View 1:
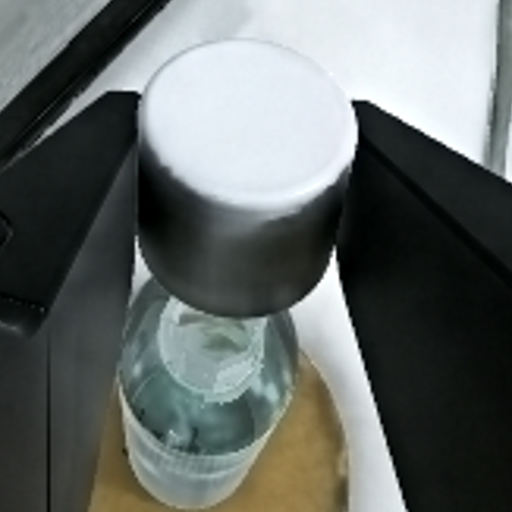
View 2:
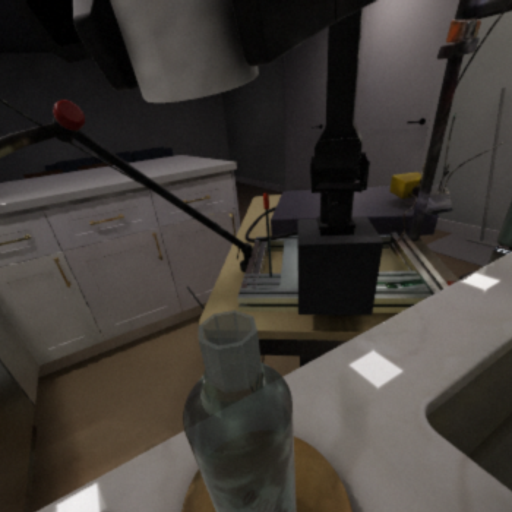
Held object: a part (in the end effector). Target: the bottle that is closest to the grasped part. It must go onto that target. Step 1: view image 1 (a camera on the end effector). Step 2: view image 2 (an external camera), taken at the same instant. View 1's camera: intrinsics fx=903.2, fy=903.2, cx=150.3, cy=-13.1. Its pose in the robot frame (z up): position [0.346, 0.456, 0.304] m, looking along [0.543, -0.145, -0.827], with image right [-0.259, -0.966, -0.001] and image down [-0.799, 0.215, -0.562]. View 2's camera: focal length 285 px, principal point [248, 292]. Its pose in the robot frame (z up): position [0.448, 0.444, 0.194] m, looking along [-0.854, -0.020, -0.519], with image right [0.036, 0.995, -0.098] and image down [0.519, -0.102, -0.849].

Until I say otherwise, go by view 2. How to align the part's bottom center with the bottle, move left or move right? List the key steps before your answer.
Bottom at [201, 85], bottle at [226, 328]
Gap along the axis ≈ 57.6 mm
Pushed straight on, it lands at [236, 318]
Its miss has a component of 10.5 px right
Scale that way ≈ 3.38 px/mm
Offset = 10.5 / 3.38 = 3.1 mm
So: Left

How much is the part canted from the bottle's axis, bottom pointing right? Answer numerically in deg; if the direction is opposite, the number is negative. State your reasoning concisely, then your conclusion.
Bottom at [201, 85]
10 mm back along its center line: [185, 16]
If it were straight, that would be at [190, 17]
The difference has a component of 5.3 px left
At about 5.69 px/mm, that's 5.3 / 5.69 = 0.9 mm
Its top leans asin(0.9 / 10) = 5° that way, so its bottom points right
So: 5

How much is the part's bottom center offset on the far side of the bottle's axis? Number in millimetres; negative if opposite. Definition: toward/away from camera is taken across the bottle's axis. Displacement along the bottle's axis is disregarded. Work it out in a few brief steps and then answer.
View 2: bottom at [201, 85], bottle at [226, 328]
View 1: bottom at [234, 228], bottle at [216, 316]
Let g be the gap along the axis, d the offset away from view 2's camera, and s the offset to the right in view 2
s ≈ 3.1 mm
In view 2 it looks 47.8 mm out along the axis: 0.79 g + 0.61 d - 0.01 s = 47.8
In view 1 it looks 9.9 mm out along the axis: 0.25 g - 0.77 d - 0.58 s = 9.9
Solving: g = 57.8 mm, d = 3.6 mm
So: 3.6

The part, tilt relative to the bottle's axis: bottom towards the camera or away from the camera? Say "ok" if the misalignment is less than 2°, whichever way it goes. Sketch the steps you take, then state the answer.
If it were straight, the part would be seen about 95° from end-on
It's seen about 82° from end-on
Its top leans 95 - 82 = 13° towards the camera, so its bottom points away from the camera
So: Away
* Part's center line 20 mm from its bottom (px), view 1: [246, 117]
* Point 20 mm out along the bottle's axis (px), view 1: [224, 282]
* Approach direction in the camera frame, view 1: [0.00, 0.56, 0.83]
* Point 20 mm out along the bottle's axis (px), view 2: [216, 266]
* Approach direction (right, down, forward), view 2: [0.10, 0.85, 0.52]
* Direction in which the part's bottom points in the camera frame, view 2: [0.15, 0.69, 0.70]
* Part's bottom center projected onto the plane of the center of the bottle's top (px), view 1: [208, 344]
